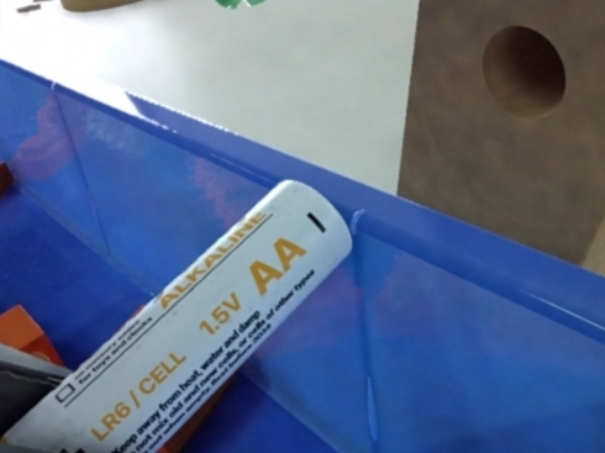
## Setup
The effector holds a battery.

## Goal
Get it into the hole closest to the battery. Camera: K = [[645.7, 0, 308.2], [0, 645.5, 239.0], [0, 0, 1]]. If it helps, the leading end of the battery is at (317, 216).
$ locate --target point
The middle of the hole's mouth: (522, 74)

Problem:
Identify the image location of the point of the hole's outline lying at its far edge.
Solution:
(491, 93)
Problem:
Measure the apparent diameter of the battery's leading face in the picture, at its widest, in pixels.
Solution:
97
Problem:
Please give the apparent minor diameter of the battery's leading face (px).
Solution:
40
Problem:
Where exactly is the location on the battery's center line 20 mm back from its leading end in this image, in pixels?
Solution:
(218, 312)
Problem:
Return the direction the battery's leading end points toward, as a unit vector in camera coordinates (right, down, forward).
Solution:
[0.66, -0.65, 0.38]
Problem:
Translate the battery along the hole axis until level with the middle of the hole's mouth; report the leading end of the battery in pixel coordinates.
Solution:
(524, 85)
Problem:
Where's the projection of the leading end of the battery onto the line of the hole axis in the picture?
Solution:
(312, 203)
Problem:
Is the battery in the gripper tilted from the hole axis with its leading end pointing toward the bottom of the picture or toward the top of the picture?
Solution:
up
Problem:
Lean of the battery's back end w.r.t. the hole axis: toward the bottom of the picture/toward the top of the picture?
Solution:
down
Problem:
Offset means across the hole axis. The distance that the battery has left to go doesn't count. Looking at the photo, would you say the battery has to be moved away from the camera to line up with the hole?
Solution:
No
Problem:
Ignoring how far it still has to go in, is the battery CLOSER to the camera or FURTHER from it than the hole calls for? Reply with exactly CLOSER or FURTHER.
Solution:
FURTHER
